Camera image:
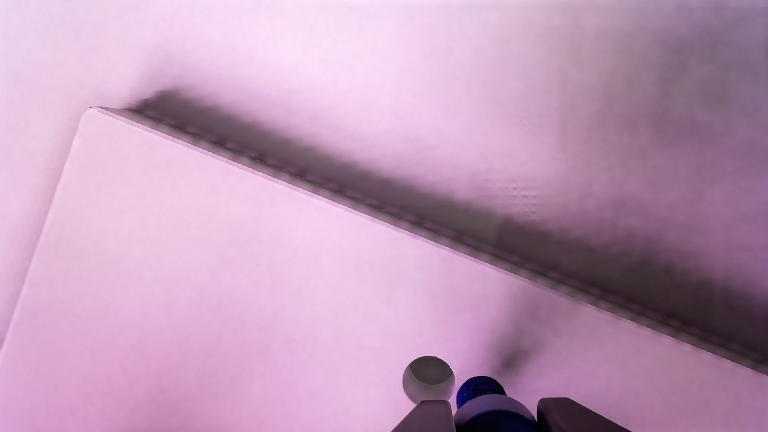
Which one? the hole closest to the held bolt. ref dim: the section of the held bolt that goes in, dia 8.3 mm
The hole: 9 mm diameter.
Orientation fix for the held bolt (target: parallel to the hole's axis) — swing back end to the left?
yes
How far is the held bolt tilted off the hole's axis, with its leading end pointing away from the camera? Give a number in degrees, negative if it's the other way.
+2.3
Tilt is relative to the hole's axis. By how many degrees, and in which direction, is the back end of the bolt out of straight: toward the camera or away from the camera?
2.3°, toward the camera
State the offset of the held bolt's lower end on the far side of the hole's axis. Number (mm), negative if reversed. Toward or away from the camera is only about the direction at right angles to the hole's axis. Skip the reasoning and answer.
+0.4
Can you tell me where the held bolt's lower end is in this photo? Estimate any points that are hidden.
(481, 399)
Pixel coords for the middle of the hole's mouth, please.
(429, 381)
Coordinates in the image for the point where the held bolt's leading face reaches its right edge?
(506, 401)
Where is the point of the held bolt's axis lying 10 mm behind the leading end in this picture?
(486, 417)
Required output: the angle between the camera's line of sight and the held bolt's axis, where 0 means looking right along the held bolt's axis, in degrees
15.3
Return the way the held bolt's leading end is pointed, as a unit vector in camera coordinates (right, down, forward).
[0.05, -0.03, 1.00]
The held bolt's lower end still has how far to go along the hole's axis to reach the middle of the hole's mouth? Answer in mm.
6.7 mm
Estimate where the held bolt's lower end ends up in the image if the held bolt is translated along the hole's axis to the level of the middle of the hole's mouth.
(480, 388)
